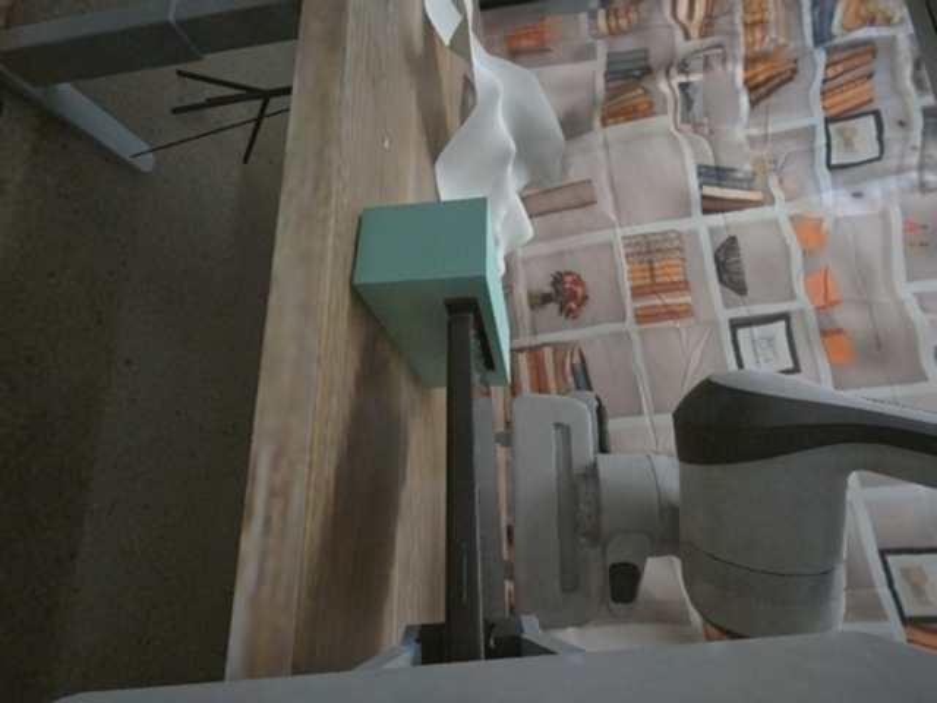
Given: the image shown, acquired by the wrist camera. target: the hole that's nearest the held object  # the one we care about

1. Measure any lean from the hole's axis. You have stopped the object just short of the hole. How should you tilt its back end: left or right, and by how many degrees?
Left, 3°
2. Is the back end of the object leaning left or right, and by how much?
Right, 3°
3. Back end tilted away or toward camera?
toward
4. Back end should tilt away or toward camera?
away
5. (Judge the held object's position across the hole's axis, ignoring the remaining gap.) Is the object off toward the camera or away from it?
toward
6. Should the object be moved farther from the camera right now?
Yes
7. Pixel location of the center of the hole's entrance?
(473, 341)
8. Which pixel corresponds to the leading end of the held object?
(472, 357)
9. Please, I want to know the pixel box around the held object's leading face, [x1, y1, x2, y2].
[448, 310, 491, 394]
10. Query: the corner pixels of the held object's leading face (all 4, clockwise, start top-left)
(448, 313), (472, 310), (491, 392), (472, 394)
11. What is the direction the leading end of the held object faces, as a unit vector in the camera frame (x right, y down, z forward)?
[-0.02, -0.79, 0.61]
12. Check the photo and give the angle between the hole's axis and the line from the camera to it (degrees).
66°
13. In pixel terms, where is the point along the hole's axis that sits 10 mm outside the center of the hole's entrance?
(473, 358)
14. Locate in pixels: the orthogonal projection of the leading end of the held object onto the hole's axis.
(473, 359)
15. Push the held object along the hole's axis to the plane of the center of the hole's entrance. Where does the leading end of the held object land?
(473, 338)
